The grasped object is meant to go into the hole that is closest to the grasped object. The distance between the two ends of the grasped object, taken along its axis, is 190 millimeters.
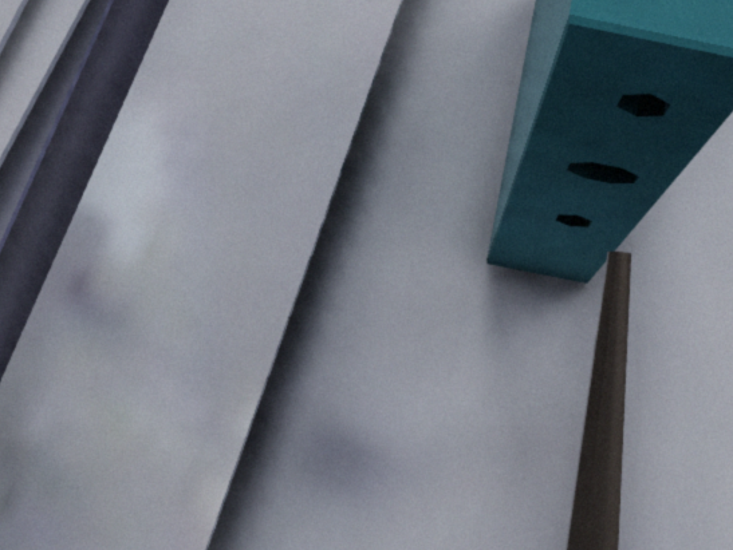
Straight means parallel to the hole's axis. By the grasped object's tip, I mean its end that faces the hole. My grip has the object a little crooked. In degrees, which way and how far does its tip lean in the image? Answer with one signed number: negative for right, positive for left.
3°

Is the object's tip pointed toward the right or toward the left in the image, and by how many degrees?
Toward the left, 3°

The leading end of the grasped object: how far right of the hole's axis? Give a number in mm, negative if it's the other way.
3

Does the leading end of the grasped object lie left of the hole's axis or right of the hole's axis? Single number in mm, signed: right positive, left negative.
3

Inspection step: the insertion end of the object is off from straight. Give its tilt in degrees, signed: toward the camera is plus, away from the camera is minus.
12°

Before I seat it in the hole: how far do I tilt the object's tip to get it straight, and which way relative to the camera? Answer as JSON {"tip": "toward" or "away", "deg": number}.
{"tip": "away", "deg": 12}

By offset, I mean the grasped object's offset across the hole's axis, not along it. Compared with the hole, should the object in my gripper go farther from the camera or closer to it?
It should go closer to the camera.

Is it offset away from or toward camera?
Away

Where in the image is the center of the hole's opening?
[602, 173]

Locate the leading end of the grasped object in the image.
[619, 252]

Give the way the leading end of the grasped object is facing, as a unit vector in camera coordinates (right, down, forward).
[0.10, -0.99, 0.08]

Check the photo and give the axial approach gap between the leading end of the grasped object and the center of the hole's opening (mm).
6 mm

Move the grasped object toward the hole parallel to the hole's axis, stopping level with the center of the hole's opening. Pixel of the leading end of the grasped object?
[628, 193]

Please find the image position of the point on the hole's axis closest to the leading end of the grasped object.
[592, 235]
